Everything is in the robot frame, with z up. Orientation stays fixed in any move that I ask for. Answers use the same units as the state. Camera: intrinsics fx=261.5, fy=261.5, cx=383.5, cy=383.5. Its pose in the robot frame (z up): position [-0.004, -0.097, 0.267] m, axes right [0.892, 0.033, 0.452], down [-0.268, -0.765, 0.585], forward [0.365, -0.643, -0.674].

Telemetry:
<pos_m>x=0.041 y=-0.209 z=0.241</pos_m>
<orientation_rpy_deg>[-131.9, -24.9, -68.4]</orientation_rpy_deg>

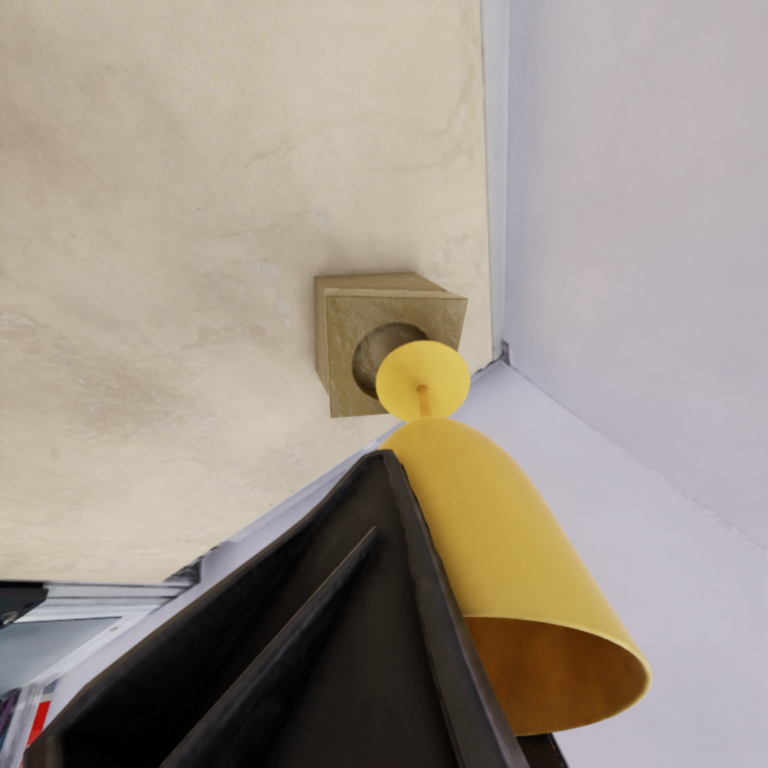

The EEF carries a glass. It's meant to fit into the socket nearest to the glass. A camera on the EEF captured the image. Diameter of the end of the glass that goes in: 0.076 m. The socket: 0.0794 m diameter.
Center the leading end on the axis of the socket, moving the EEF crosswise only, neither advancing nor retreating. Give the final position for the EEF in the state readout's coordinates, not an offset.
x=0.028 y=-0.206 z=0.237
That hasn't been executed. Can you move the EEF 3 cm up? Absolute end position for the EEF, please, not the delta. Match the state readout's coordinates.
x=0.041 y=-0.209 z=0.271
